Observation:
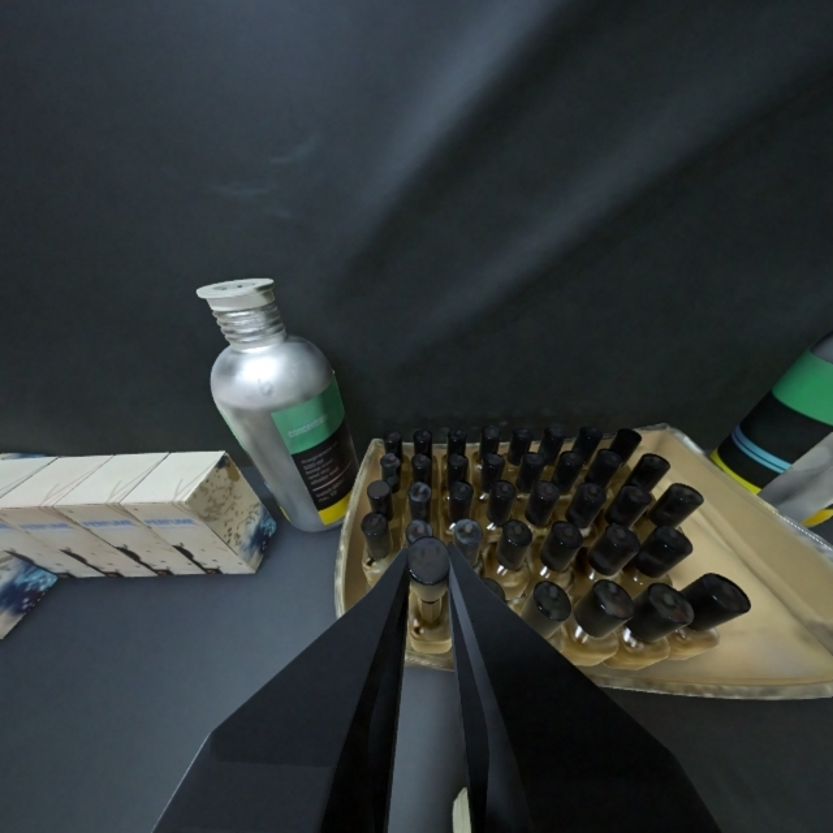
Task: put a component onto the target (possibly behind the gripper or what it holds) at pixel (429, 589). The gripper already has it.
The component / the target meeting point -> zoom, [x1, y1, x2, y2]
[360, 490, 510, 640]
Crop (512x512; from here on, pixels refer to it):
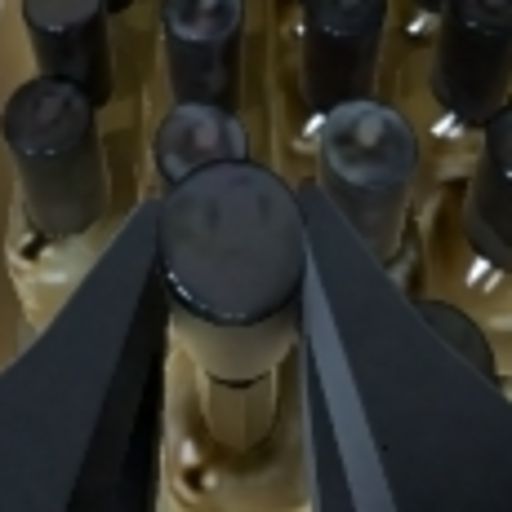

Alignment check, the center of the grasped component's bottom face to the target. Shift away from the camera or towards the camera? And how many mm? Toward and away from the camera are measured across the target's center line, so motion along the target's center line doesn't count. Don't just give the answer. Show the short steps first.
Leading end at [235, 306], target at [236, 341]
Gap along the axis ≈ 18.9 mm
Pushed straight on, it lands at [237, 362]
Its miss has a component of 21.6 px towards the camera
Scale that way ≈ 8.24 px/mm
Offset = 21.6 / 8.24 = 2.6 mm
So: Away, 2.6 mm

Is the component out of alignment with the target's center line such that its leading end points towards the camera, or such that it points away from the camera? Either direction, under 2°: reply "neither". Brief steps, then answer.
If it were straight, the component would be seen about 20° from end-on
It's seen about 12° from end-on
Its top leans 20 - 12 = 8° towards the camera, so its leading end points away from the camera
So: Away
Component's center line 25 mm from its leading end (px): [232, 247]
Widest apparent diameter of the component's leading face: 146 px
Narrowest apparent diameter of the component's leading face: 127 px
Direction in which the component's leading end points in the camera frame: [0.05, 0.70, 0.71]
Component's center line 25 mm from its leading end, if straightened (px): [231, 210]
